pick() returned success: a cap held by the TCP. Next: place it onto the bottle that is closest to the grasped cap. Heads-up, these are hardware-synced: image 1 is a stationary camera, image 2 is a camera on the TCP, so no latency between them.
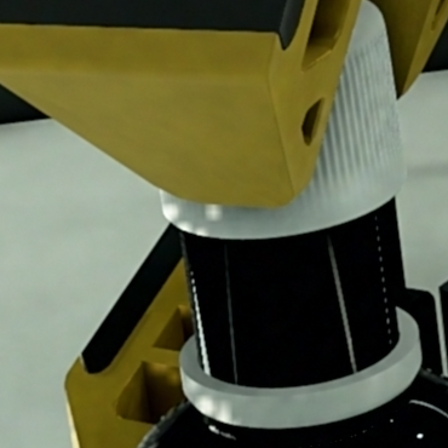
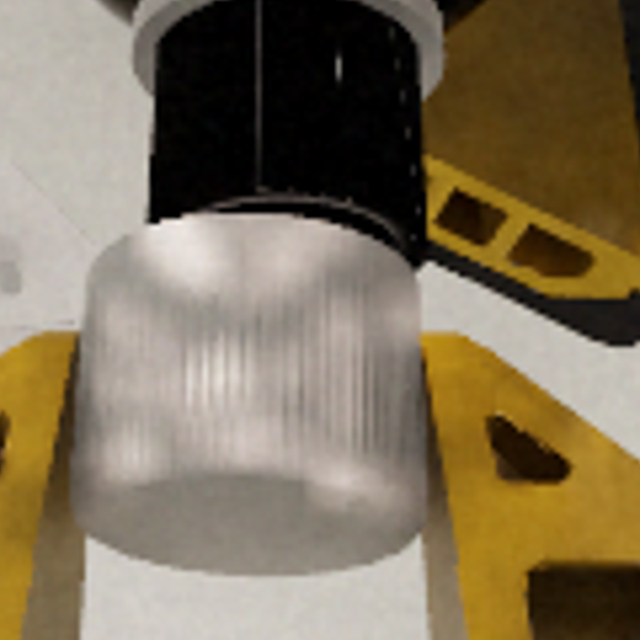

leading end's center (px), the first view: [284, 191]
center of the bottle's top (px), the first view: [278, 200]
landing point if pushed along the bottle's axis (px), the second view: [252, 262]
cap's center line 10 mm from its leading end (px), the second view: [249, 407]
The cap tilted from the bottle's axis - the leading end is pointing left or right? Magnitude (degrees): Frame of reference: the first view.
1 degree right
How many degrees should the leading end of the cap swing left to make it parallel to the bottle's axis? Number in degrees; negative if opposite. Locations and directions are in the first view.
1
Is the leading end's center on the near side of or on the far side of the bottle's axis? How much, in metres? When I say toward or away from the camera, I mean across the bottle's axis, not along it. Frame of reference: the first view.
0.003 m to the near side
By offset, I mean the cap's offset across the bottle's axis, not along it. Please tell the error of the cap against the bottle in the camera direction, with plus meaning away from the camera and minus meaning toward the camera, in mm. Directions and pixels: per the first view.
-3 mm
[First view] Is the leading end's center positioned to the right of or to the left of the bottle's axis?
right
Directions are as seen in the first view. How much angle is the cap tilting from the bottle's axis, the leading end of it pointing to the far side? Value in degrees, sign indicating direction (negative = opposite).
0
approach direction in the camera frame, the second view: [0.04, -0.81, 0.58]
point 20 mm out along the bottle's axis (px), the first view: [255, 33]
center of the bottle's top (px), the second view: [285, 251]
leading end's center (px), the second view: [252, 288]
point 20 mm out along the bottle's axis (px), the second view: [284, 498]
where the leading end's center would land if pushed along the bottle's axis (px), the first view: [287, 210]
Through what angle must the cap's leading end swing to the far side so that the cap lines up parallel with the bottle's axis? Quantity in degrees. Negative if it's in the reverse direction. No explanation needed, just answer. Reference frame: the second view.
-1
